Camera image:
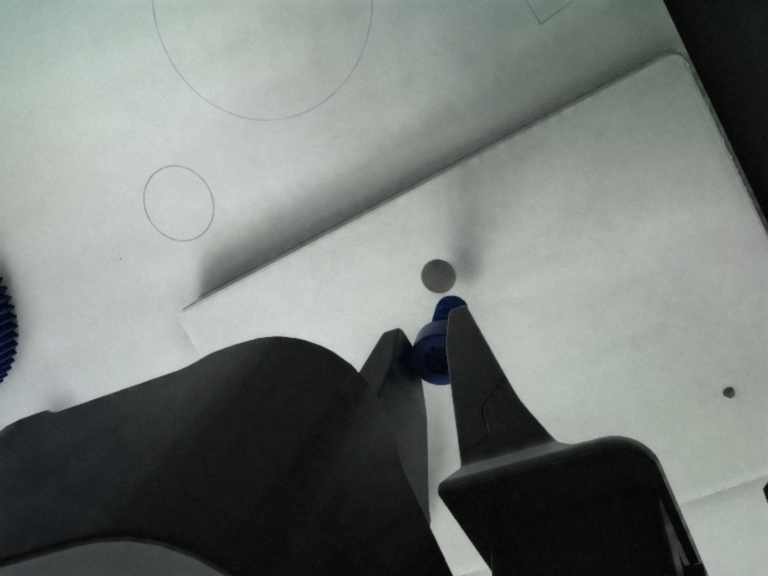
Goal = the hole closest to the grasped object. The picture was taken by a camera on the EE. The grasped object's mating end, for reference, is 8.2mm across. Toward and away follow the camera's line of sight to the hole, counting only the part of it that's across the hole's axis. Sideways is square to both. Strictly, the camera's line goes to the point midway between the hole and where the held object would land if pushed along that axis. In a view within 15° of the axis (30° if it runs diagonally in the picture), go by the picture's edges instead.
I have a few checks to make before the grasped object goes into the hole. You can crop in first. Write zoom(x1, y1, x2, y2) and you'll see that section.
zoom(400, 220, 540, 360)
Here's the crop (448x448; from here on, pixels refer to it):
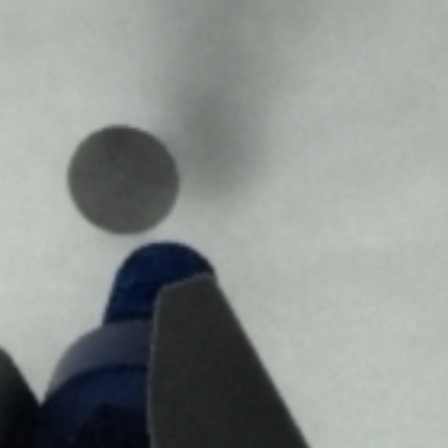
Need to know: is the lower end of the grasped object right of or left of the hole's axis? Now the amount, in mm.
Right, 7.4 mm
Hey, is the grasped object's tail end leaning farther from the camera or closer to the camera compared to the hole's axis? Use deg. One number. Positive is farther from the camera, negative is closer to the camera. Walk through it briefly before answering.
Leading end at [167, 287]
20 mm back along its center line: [136, 395]
If it were straight, that would be at [120, 374]
The difference has a component of 10.0 px farther from the camera
At about 12.86 px/mm, that's 10.0 / 12.86 = 0.8 mm
Its tail end leans asin(0.8 / 20) = 2° that way, so its leading end points closer to the camera
So: 2
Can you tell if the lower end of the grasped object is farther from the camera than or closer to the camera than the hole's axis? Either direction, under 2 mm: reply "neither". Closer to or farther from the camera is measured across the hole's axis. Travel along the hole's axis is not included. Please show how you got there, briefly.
Leading end at [167, 287], hole at [123, 180]
Gap along the axis ≈ 8.3 mm
Pushed straight in, it lands at [184, 255]
Its miss has a component of 33.2 px farther from the camera
Scale that way ≈ 11.61 px/mm
Offset = 33.2 / 11.61 = 2.9 mm
So: Farther
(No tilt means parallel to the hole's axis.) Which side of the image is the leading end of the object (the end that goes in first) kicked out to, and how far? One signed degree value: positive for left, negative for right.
5°
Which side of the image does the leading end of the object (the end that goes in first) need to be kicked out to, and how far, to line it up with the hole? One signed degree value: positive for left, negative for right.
-5°
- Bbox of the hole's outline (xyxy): [68, 126, 178, 233]
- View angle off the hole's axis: 19°
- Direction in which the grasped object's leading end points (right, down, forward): [0.18, -0.36, 0.91]
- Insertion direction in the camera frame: [0.24, -0.29, 0.93]
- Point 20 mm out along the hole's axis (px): [73, 254]
